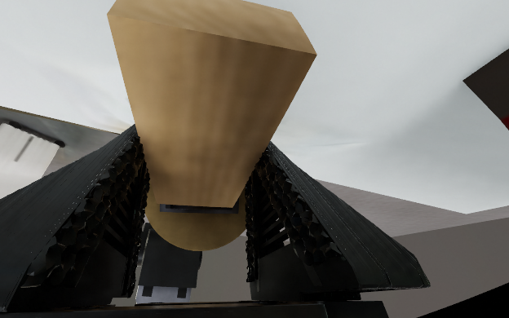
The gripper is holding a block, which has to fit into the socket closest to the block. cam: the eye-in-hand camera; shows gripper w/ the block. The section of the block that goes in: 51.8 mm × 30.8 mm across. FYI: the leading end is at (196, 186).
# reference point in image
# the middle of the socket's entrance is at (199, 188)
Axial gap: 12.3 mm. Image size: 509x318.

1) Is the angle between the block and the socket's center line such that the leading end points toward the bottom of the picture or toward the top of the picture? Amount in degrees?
down, 24°
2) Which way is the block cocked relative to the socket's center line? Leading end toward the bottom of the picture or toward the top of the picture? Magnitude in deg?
down, 24°
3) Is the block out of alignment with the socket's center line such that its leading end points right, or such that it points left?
left
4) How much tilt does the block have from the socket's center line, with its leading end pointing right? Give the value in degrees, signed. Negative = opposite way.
-13
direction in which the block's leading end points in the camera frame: [-0.16, 0.52, 0.84]
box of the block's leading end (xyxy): [156, 167, 232, 208]
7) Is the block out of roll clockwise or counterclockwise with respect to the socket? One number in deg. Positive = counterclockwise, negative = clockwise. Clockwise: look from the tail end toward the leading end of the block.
+1
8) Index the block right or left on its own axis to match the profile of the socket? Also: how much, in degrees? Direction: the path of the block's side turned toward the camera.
left, 1°
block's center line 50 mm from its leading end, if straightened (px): (177, 174)
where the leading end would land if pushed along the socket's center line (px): (199, 188)
